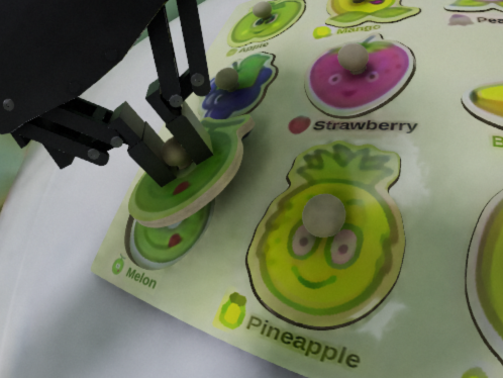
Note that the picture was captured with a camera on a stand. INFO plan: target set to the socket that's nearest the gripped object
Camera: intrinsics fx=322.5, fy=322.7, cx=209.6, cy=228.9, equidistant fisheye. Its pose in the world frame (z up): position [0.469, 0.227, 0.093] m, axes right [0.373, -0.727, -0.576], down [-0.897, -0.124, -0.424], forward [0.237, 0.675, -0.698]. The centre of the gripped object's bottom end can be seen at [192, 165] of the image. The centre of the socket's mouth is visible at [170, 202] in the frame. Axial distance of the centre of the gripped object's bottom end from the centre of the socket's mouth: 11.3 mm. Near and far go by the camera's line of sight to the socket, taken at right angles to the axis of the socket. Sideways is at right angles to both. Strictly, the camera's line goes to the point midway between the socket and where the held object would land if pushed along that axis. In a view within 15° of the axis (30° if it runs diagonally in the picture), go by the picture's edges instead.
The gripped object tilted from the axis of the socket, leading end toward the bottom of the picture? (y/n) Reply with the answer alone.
yes
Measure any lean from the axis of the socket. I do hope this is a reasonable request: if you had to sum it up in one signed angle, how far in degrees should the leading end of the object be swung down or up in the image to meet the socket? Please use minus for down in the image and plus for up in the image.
+9°
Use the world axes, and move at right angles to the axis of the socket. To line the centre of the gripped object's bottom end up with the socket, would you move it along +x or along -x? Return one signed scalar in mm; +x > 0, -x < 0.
-12.2
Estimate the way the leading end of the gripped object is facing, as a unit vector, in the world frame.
[-0.21, -0.08, -0.97]
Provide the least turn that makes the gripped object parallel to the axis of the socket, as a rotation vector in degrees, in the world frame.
[5, -12, 0]
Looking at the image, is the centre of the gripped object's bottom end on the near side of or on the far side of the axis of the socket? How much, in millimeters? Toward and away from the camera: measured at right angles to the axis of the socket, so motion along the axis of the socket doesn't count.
near side, 11.4 mm
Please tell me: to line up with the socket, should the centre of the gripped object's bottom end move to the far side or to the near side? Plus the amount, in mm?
far side, 11.4 mm
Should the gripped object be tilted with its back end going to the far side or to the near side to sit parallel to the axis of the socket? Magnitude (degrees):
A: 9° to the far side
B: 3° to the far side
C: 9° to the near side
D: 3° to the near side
C
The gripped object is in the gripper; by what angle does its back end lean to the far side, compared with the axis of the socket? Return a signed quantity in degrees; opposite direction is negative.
9
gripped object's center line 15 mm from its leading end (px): [170, 138]
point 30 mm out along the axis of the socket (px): [122, 167]
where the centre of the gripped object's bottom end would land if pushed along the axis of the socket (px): [208, 180]
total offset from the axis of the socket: 21.5 mm
